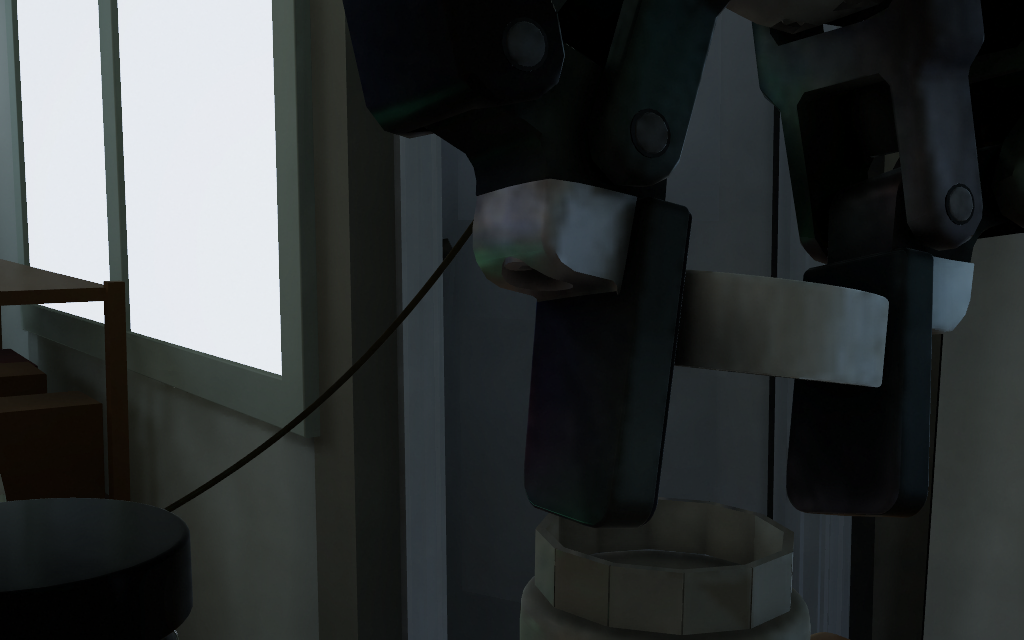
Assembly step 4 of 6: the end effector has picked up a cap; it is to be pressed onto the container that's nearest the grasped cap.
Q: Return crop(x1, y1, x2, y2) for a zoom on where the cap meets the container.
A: crop(450, 70, 1020, 640)
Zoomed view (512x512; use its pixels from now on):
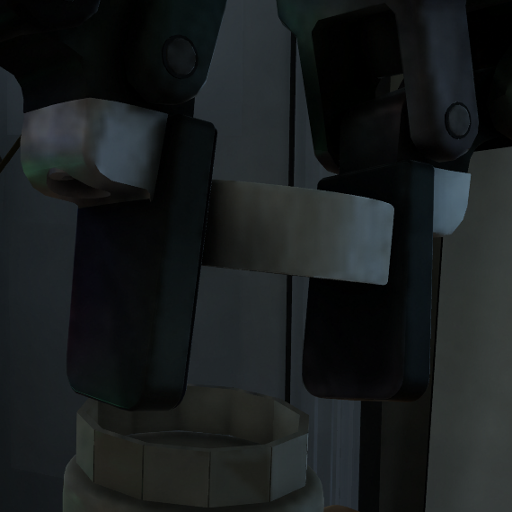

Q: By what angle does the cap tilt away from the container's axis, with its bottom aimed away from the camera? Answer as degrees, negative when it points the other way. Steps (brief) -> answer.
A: If it were straight, the cap would be seen about 81° from end-on
It's seen about 90° from end-on
Its top leans 90 - 81 = 9° away from the camera, so its bottom points toward the camera
Answer: -9

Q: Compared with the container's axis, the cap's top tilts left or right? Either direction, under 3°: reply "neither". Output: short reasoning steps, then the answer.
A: Bottom at (245, 270)
10 mm back along its center line: (252, 205)
If it were straight, that would be at (247, 205)
The difference has a component of 4.9 px right
At about 6.64 px/mm, that's 4.9 / 6.64 = 0.7 mm
Its top leans asin(0.7 / 10) = 4° that way, so its bottom points left
Answer: Right

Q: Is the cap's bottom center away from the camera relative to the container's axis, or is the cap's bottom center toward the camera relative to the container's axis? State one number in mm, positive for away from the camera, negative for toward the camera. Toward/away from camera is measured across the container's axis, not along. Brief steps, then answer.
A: Bottom at (245, 270), container at (192, 413)
Gap along the axis ≈ 22.7 mm
Pushed straight on, it lands at (240, 413)
Its miss has a component of 2.5 px away from the camera
Scale that way ≈ 1.85 px/mm
Offset = 2.5 / 1.85 = 1.4 mm
Answer: 1.4
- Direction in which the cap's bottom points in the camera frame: [-0.11, 0.99, -0.03]
